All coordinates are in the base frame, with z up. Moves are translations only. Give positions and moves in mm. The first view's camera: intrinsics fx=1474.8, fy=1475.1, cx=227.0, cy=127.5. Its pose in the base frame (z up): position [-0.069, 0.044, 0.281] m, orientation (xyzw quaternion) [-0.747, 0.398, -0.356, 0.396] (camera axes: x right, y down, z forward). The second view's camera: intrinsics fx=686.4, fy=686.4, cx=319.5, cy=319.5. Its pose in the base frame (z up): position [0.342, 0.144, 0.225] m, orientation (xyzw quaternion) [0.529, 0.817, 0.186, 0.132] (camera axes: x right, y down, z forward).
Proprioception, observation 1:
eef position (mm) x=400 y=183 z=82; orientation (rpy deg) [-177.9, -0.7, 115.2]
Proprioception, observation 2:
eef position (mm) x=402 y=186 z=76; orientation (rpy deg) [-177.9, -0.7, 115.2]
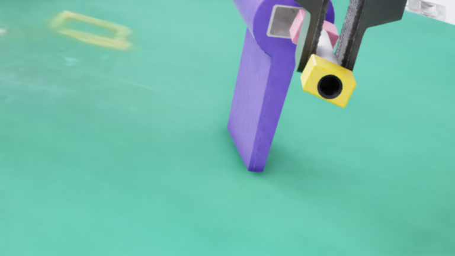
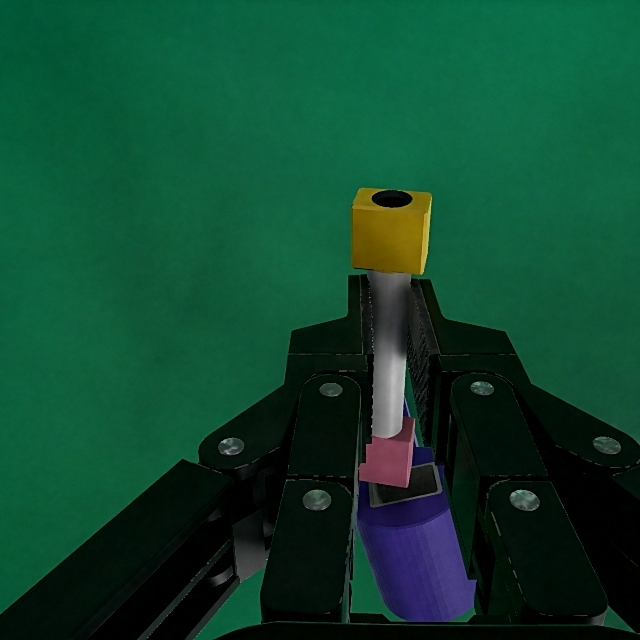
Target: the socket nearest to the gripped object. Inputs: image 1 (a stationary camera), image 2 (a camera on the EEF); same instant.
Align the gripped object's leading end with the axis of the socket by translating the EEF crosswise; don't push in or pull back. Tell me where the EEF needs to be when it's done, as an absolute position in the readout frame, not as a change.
x=399 y=190 z=74
